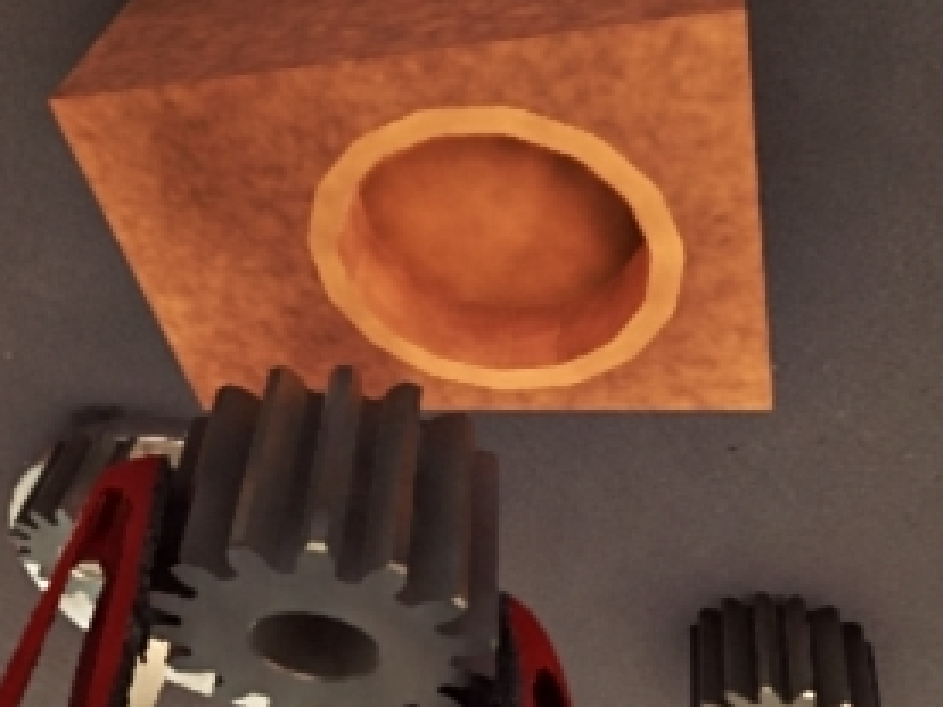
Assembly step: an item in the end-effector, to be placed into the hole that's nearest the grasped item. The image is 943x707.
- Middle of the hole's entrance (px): (487, 261)
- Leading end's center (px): (341, 468)
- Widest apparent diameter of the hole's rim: 317 px
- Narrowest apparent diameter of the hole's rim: 232 px
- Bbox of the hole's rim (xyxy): [337, 134, 651, 370]
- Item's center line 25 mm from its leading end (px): (314, 645)
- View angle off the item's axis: 54°
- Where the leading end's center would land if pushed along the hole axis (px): (396, 283)
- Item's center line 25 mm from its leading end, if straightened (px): (290, 639)

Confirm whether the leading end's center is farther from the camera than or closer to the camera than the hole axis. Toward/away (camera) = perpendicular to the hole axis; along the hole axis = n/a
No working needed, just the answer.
Farther

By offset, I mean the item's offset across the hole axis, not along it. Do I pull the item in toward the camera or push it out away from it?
Pull it in toward the camera, 9.4 mm.

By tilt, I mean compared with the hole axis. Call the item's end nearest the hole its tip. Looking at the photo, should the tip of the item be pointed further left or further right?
It should be pointed further right.

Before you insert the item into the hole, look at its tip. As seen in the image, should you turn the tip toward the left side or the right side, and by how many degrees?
The right side, 7 degrees

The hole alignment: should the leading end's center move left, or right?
Right
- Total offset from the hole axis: 1.60 cm
